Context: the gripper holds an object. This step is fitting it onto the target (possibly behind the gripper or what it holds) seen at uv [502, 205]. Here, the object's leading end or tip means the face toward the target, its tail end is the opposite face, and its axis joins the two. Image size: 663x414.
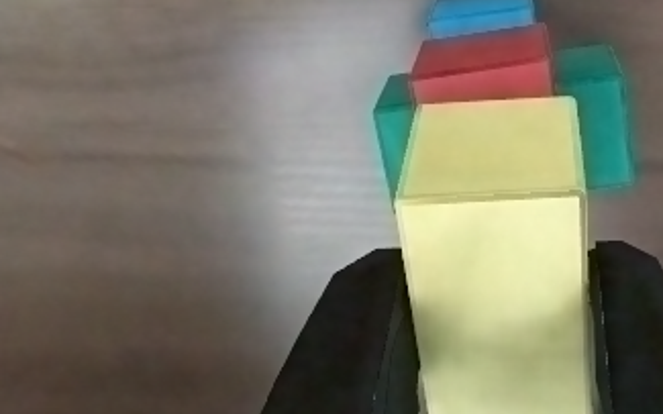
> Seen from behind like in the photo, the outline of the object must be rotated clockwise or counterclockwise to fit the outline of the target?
counterclockwise
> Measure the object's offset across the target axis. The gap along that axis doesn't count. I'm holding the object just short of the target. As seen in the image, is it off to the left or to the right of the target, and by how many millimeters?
To the right, 0.7 mm
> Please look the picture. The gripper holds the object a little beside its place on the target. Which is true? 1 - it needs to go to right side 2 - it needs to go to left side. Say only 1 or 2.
2
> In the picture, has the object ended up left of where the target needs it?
No
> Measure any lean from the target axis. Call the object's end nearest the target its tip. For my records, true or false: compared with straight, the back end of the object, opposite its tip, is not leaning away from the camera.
False
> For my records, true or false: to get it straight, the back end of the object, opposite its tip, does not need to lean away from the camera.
True
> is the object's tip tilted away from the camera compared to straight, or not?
no
